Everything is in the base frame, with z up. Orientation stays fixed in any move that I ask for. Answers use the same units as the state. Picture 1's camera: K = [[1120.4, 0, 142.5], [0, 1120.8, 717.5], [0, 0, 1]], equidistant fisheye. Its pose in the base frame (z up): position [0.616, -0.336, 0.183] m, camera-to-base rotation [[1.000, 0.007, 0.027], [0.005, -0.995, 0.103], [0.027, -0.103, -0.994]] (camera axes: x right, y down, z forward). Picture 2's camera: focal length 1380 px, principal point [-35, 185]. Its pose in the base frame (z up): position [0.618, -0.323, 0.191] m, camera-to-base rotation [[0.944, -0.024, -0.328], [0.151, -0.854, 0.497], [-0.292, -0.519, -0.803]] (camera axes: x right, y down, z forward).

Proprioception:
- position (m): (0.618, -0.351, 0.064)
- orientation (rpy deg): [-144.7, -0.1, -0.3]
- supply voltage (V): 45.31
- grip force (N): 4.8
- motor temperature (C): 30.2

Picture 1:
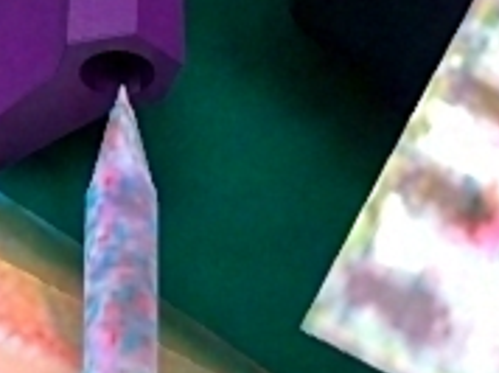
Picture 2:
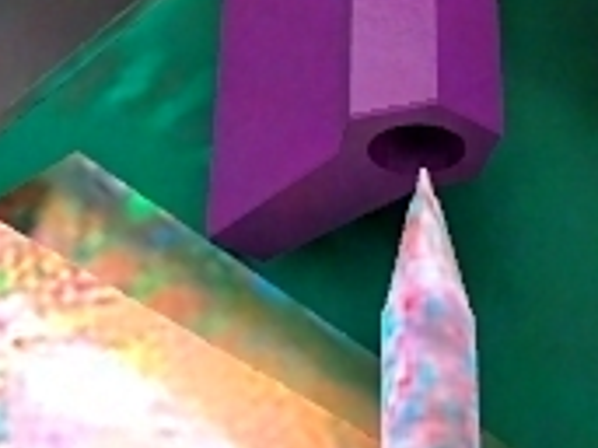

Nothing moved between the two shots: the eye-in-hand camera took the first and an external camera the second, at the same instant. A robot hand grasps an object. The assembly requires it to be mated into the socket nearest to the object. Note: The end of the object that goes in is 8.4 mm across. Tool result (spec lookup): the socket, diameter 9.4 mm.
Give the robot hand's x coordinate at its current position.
0.618

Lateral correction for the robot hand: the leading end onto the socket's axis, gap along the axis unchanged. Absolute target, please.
(0.617, -0.351, 0.064)
